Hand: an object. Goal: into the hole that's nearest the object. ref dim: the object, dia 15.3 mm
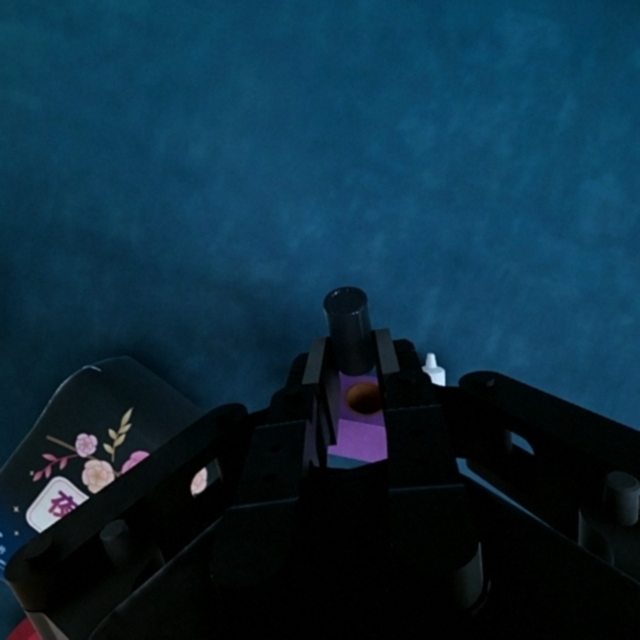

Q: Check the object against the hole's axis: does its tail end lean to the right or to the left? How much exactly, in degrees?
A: 6.3 deg left

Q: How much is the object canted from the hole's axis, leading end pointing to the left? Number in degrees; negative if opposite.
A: -6.3

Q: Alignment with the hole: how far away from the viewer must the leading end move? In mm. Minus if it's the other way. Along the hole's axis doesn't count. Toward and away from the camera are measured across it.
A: -2.1

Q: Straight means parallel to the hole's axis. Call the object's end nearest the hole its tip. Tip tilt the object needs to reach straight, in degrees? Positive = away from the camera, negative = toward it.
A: -4.0°

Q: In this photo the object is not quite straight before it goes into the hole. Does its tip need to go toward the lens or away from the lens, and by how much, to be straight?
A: Toward the lens, 4.0°

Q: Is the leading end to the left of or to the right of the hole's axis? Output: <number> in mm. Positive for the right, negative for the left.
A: -4.1
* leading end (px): x=356, y=361
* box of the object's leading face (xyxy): [336, 346, 376, 377]
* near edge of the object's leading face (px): x=356, y=377
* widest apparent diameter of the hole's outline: 40 px
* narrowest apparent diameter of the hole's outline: 30 px
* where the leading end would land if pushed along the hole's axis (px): x=356, y=394
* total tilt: 7.5 deg
